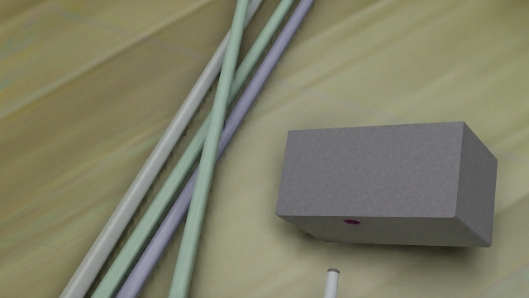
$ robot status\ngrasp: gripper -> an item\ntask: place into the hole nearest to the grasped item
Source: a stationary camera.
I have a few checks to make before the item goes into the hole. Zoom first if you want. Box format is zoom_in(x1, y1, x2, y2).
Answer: zoom_in(300, 180, 400, 280)
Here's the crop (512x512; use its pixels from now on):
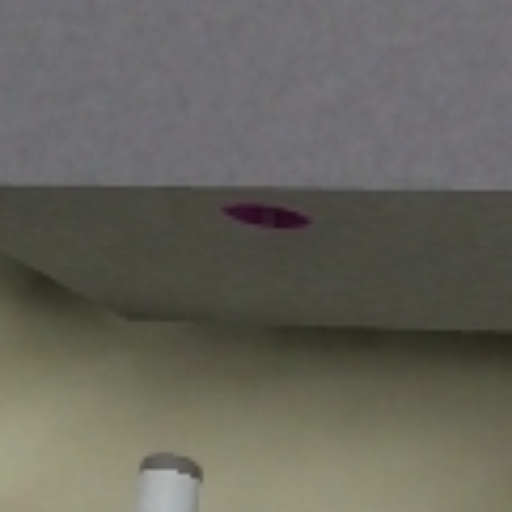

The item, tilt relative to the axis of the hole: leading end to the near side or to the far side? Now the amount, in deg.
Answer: 11 degrees to the far side
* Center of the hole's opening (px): (266, 216)
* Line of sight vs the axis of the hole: 76 degrees
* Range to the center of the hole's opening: 27.8 cm
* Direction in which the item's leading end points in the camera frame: [0.17, -0.86, 0.47]
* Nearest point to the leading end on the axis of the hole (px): (234, 472)
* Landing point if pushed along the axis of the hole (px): (206, 208)
